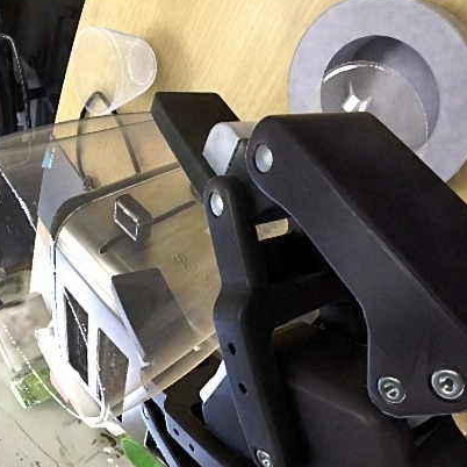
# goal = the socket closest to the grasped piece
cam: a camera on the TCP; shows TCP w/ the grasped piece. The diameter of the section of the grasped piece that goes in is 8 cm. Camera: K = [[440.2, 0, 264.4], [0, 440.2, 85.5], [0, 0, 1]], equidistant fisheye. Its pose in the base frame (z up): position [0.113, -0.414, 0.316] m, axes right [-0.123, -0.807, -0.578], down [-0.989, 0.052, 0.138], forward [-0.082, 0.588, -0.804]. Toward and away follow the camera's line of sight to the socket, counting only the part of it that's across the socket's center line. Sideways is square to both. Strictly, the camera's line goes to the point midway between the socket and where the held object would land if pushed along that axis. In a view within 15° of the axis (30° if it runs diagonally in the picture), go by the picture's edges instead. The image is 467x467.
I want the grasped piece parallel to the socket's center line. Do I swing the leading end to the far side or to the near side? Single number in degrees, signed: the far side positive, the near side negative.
1
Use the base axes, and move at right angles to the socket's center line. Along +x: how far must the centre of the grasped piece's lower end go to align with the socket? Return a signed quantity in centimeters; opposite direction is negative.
1.3
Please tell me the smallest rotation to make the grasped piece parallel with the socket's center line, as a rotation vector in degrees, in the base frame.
[1, 0, 0]
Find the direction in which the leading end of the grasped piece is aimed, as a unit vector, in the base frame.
[0.00, -0.02, -1.00]
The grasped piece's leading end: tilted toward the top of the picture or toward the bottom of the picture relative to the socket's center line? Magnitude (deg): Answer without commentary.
Down, 1 deg
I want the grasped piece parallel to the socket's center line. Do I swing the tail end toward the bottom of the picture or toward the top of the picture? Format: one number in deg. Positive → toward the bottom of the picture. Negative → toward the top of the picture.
1
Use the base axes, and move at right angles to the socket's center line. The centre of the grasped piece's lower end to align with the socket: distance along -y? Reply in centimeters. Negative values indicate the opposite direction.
0.1
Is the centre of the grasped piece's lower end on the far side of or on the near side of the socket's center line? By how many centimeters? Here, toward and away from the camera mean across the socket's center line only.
Far side, 0.6 cm
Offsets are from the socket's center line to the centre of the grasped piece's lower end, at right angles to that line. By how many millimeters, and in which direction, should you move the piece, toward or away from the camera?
6 mm toward the camera
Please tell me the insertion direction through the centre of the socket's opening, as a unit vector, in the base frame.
[0.00, 0.00, -1.00]
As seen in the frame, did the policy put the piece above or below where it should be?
Below
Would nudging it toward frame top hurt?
No
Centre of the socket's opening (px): (377, 100)
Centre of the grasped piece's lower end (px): (363, 128)
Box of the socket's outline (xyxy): [320, 35, 439, 162]
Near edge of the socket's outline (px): (431, 70)
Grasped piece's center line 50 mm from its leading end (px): (322, 150)
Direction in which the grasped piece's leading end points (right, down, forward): [0.59, -0.13, 0.79]
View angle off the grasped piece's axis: 27 deg
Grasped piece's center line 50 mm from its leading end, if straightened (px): (324, 150)
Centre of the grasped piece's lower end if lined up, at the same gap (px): (362, 107)
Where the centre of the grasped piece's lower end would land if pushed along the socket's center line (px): (377, 120)
